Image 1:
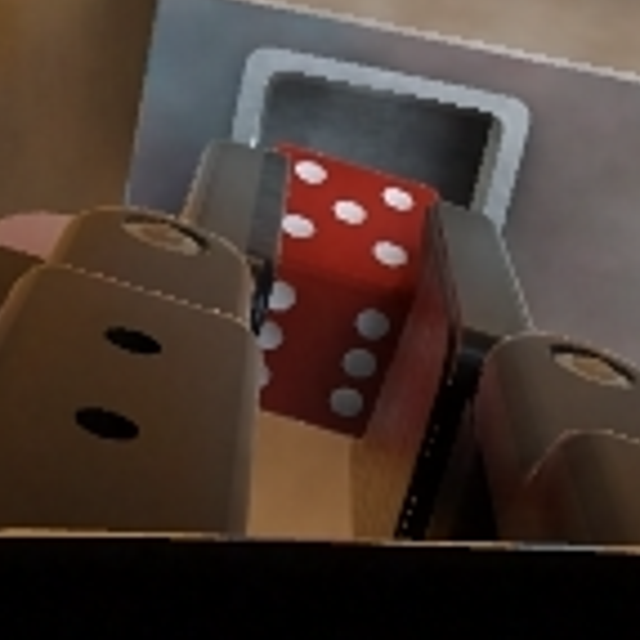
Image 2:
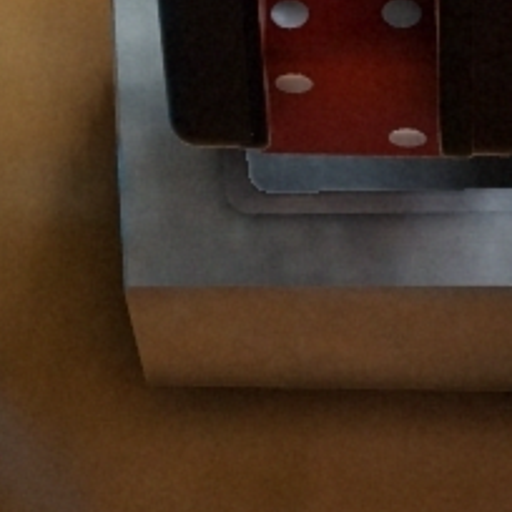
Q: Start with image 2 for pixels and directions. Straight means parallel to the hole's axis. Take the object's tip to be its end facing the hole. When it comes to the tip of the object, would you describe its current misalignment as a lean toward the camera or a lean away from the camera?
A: Toward

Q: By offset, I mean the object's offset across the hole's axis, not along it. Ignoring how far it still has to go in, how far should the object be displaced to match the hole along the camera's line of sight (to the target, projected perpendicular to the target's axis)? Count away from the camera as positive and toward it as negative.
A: +2.6 mm

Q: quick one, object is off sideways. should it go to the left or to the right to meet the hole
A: to the right

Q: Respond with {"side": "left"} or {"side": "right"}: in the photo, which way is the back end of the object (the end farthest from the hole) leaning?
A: {"side": "left"}

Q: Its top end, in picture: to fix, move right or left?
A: right

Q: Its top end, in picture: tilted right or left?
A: left

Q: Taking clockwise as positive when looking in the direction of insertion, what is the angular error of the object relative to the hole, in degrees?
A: 5°

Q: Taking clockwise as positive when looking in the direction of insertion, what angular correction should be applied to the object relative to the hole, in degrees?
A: -5°

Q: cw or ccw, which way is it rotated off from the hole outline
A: cw
